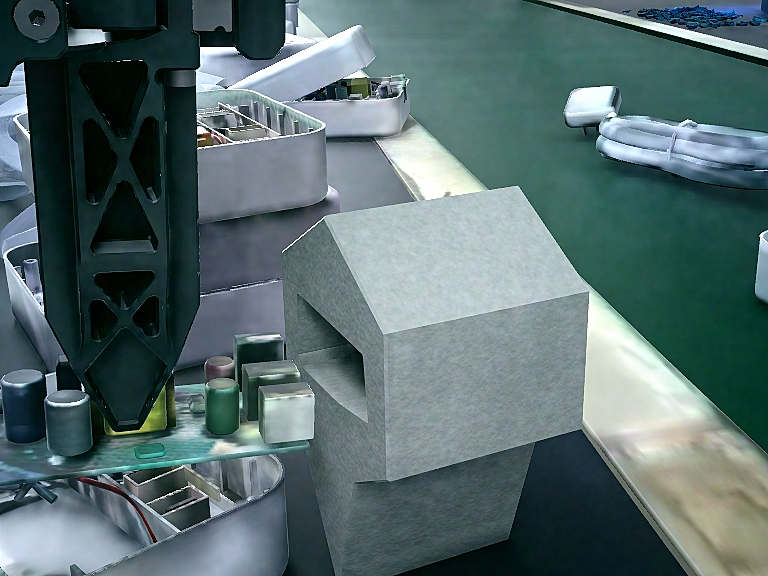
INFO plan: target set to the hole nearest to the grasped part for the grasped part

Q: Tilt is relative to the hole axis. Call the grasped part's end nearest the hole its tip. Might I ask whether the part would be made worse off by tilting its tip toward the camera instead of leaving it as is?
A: Yes
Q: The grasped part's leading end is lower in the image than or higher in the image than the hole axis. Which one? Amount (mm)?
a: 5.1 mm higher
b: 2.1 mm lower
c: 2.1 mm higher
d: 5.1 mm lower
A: d
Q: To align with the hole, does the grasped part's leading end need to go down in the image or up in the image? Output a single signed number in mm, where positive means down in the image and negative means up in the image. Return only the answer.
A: -5.1
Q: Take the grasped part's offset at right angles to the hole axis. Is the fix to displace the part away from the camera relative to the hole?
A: Yes
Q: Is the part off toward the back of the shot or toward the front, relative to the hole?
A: Toward the front
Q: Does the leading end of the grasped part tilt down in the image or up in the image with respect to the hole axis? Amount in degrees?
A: Down, 7°
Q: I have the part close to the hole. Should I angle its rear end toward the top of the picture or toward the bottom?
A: Bottom
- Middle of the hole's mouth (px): [329, 358]
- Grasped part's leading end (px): [296, 389]
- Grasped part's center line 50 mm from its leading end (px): [54, 412]
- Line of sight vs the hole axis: 70°
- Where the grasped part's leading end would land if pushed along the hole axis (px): [336, 380]
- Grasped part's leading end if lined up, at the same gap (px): [290, 366]
